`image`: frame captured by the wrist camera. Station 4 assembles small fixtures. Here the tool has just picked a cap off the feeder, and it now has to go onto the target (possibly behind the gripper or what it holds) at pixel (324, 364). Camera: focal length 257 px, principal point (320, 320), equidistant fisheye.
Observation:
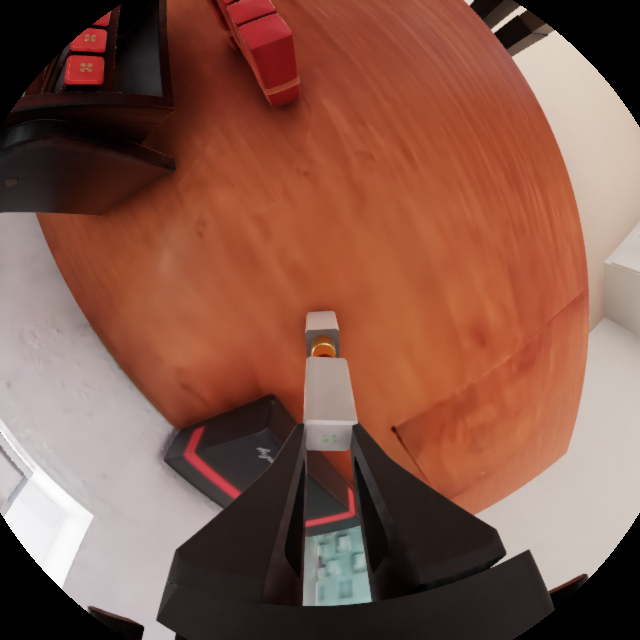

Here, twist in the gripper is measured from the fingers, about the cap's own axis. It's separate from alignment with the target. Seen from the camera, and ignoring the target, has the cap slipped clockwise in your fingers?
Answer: Yes
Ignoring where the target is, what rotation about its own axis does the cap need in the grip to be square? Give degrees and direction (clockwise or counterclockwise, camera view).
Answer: 8° counterclockwise
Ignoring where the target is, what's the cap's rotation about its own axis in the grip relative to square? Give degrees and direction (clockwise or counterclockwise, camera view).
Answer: 8° clockwise
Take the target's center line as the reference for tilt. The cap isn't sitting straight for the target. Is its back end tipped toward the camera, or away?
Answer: Away
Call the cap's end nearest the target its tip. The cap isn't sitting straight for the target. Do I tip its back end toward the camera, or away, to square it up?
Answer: Toward
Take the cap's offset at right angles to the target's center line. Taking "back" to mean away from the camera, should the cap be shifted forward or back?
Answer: forward
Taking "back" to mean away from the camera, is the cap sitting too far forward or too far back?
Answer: too far back
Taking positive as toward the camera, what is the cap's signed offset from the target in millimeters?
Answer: -2.4 mm
